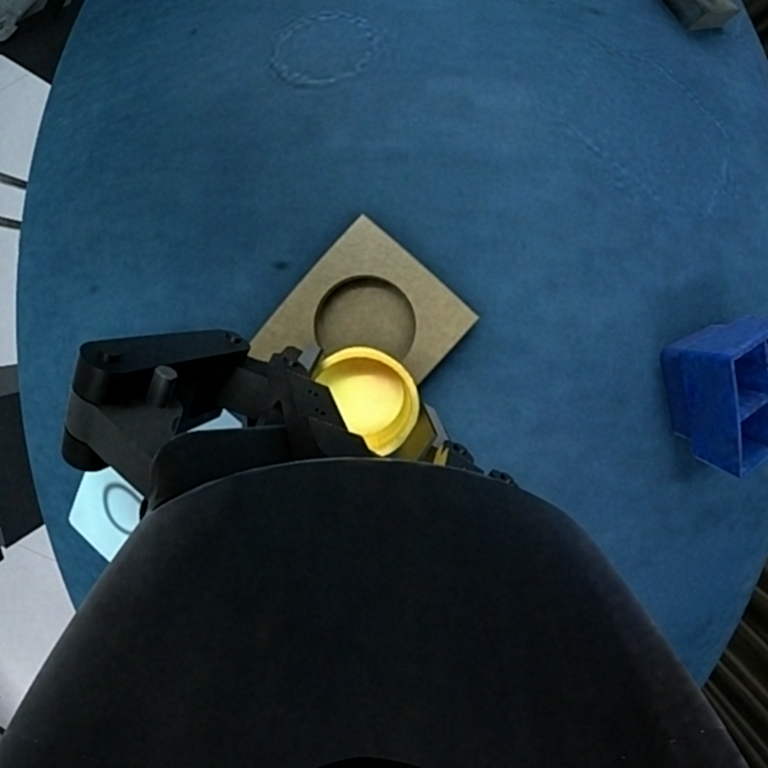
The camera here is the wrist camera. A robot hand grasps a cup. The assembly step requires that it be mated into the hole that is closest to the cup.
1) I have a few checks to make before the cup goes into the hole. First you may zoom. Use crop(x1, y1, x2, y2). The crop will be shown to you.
crop(170, 230, 510, 570)
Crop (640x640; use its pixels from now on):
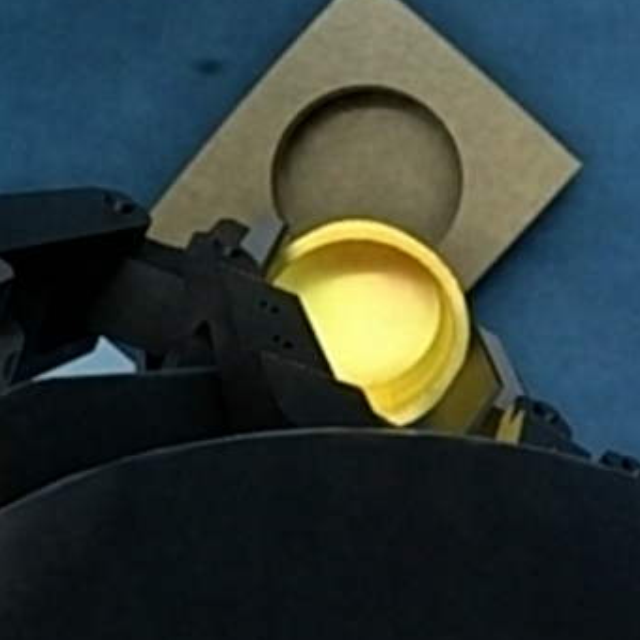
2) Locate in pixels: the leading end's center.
(358,306)
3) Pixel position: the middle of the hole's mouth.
(365,180)
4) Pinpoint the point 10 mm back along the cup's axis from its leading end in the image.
(357,321)
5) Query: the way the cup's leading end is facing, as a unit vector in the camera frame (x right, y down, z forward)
[-0.04, -0.30, 0.95]
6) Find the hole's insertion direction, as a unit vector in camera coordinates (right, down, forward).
[0.02, -0.14, 0.99]
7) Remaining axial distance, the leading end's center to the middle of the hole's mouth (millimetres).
Hard to tell when looking along the axis: about 1 to 20 mm. A look from the side would settle it.
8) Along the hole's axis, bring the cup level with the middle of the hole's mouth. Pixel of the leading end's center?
(360,301)
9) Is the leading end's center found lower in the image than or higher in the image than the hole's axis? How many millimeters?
29.2 mm lower
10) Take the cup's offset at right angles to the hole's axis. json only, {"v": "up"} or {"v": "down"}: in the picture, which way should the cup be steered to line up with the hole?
{"v": "up"}
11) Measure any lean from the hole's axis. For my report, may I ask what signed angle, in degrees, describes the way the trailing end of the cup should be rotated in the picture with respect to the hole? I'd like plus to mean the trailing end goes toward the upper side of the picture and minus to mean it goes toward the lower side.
+10°
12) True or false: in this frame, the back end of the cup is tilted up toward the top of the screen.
False
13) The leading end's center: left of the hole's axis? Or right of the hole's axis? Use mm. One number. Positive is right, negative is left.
-1.4
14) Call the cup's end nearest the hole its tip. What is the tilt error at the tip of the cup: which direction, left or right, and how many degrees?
Left, 4°
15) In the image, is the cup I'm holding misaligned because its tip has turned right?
No
